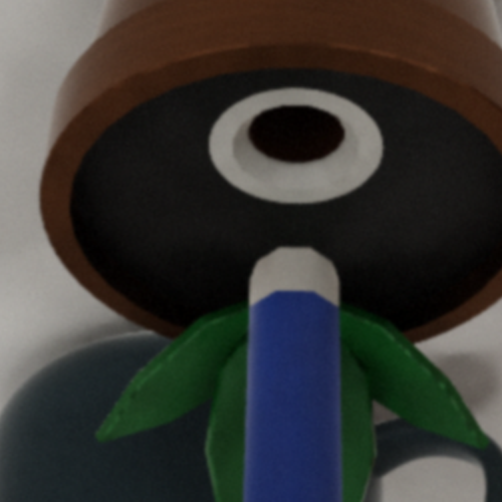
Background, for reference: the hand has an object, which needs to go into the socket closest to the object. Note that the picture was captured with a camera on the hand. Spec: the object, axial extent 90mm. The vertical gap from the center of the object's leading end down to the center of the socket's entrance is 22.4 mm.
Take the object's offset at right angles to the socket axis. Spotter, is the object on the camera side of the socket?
Yes

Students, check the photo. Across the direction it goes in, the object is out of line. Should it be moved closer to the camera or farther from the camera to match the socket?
Farther

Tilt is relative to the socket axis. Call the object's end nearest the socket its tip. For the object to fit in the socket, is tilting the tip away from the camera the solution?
No

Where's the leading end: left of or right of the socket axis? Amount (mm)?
Right, 0.1 mm

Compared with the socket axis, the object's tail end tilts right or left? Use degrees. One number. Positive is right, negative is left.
0.6

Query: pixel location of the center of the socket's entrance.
x=295, y=149

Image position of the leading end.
x=294, y=269

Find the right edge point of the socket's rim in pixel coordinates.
x=355, y=150

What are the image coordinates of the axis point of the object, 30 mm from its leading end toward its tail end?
x=292, y=497

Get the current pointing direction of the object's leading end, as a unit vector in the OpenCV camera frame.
[0.01, -0.82, 0.57]

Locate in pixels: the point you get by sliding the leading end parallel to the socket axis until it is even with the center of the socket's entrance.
x=297, y=122
